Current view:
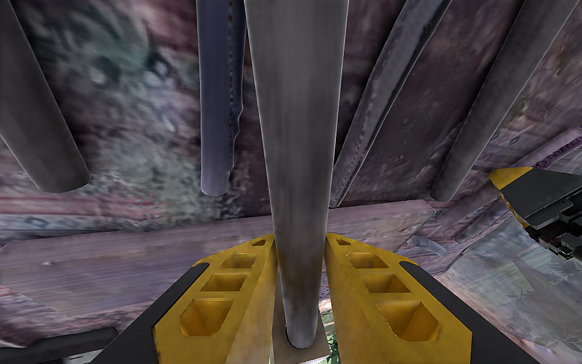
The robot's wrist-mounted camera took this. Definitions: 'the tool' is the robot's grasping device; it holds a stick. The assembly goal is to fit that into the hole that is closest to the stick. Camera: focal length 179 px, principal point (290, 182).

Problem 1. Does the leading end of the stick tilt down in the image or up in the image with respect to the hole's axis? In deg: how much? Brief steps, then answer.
Leading end at (301, 329)
50 mm back along its center line: (300, 300)
If it were straight, that would be at (313, 309)
The difference has a component of 9.4 px up in the image
At about 1.83 px/mm, that's 9.4 / 1.83 = 5.1 mm
Its rear end leans asin(5.1 / 50) = 6° that way, so its leading end points down in the image
Answer: down, 6°
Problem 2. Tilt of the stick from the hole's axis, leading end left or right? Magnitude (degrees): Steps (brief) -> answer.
Leading end at (301, 329)
50 mm back along its center line: (300, 300)
If it were straight, that would be at (313, 309)
The difference has a component of 11.9 px left
At about 1.55 px/mm, that's 11.9 / 1.55 = 7.7 mm
Its rear end leans asin(7.7 / 50) = 9° that way, so its leading end points right
Answer: right, 9°
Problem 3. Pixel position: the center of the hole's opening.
(300, 329)
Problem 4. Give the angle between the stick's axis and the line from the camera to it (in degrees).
17°
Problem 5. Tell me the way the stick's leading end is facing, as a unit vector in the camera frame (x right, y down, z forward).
[0.04, 0.84, 0.54]
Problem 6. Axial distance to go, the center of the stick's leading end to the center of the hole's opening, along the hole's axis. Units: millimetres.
Unclear from nearly end-on: roughly 0 to 12 mm. A side view would settle it.
